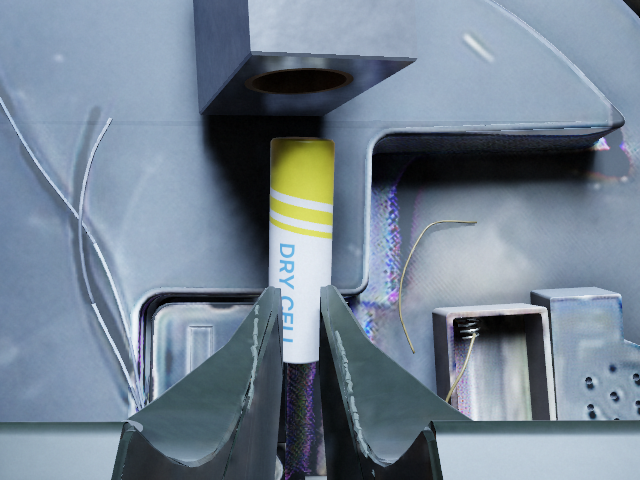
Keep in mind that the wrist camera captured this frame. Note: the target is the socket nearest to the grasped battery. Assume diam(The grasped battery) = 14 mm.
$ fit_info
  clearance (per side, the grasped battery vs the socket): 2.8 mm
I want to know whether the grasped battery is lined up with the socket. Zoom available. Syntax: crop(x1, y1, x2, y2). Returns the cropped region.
crop(80, 0, 470, 390)
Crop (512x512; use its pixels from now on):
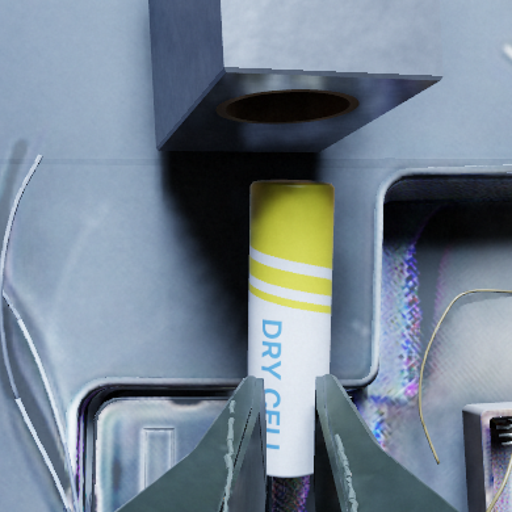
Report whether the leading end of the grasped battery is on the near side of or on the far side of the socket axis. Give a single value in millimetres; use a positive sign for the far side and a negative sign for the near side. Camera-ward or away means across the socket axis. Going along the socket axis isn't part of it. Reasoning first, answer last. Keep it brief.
Leading end at (292, 180), socket at (287, 107)
Gap along the axis ≈ 10.1 mm
Pushed straight in, it lands at (289, 119)
Its miss has a component of 11.9 px to the far side
Scale that way ≈ 1.43 px/mm
Offset = 11.9 / 1.43 = 8.3 mm
Final answer: 8.3
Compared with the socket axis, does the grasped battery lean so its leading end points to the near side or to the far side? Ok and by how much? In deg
11 degrees to the near side
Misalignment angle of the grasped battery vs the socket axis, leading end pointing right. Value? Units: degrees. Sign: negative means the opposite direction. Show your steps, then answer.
Leading end at (292, 180)
50 mm back along its center line: (286, 469)
If it were straight, that would be at (309, 482)
The difference has a component of 22.4 px left
At about 5.9 px/mm, that's 22.4 / 5.9 = 3.8 mm
Its tail end leans asin(3.8 / 50) = 4° that way, so its leading end points right
Final answer: 4
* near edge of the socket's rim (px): (286, 92)
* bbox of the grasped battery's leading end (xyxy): [250, 178, 334, 182]
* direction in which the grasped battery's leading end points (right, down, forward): [0.03, -0.99, -0.17]
